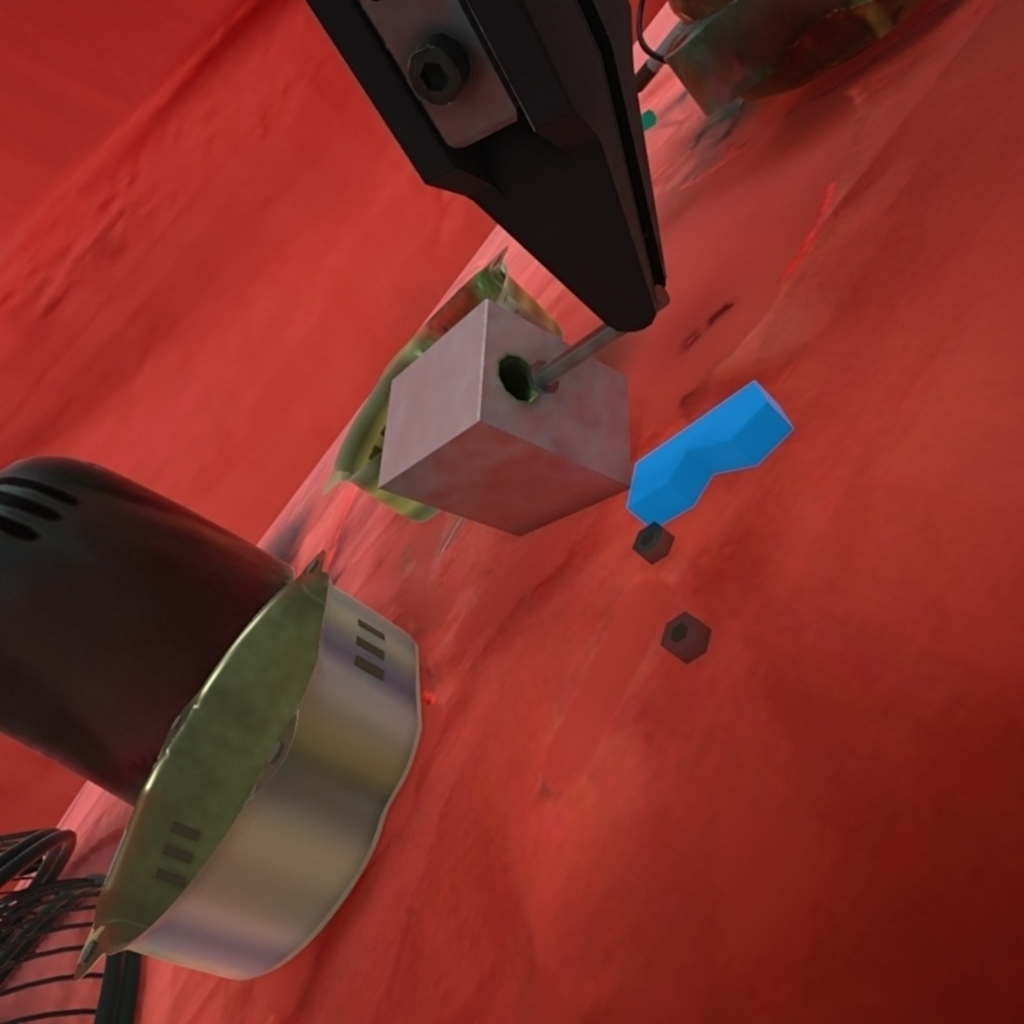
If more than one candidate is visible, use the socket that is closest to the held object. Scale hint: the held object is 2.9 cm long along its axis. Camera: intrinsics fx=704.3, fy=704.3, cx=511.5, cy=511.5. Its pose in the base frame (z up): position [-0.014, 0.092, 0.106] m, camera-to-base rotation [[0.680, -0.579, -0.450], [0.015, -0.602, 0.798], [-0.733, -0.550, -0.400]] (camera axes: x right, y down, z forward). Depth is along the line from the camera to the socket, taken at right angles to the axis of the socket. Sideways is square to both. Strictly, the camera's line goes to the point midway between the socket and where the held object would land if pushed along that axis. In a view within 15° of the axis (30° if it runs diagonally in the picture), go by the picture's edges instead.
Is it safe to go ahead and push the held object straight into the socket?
No. Shift the held object 2.3 mm toward the top of the picture. Then slide it straight in.
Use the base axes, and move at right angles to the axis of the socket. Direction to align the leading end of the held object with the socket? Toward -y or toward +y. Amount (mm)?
0.4 mm +y
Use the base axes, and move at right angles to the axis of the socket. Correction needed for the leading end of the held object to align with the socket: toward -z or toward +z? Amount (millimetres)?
2.4 mm +z
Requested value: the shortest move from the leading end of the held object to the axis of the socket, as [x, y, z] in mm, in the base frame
[0.2, 0.4, 2.4]
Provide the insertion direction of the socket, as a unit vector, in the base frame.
[-0.92, 0.39, 0.00]
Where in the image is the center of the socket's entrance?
(518,378)
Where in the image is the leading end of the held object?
(536,382)
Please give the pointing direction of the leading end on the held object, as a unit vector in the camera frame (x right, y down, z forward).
[-0.60, 0.30, 0.75]
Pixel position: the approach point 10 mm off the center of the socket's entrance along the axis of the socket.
(557,351)
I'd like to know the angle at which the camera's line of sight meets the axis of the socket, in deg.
49
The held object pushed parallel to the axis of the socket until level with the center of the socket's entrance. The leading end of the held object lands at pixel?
(528,388)
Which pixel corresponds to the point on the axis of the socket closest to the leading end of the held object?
(527,372)
